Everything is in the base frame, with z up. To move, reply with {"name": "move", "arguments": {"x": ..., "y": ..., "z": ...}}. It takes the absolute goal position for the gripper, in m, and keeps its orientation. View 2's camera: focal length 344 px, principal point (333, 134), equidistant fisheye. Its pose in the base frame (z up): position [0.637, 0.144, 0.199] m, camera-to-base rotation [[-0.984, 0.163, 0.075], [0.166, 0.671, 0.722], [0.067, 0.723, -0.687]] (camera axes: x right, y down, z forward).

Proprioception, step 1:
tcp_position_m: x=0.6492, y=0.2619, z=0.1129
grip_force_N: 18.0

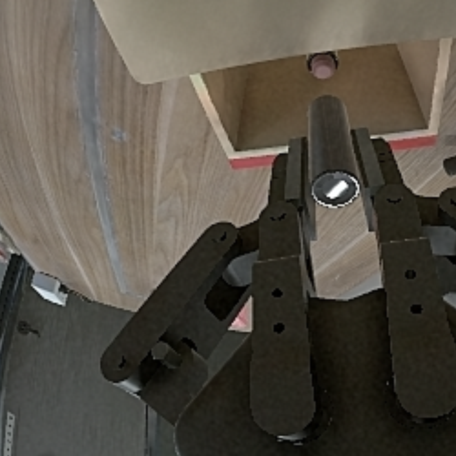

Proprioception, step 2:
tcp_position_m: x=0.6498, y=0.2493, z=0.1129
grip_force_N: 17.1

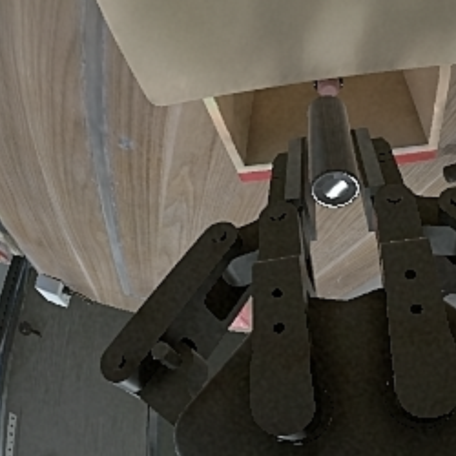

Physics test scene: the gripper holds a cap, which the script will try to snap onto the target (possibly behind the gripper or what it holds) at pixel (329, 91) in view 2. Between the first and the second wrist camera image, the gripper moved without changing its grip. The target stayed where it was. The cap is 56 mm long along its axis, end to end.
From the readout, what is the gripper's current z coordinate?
0.1129

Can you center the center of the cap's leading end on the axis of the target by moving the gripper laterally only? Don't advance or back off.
{"name": "move", "arguments": {"x": 0.6476, "y": 0.2472, "z": 0.1129}}

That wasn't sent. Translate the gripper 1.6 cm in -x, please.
{"name": "move", "arguments": {"x": 0.6338, "y": 0.2493, "z": 0.1129}}
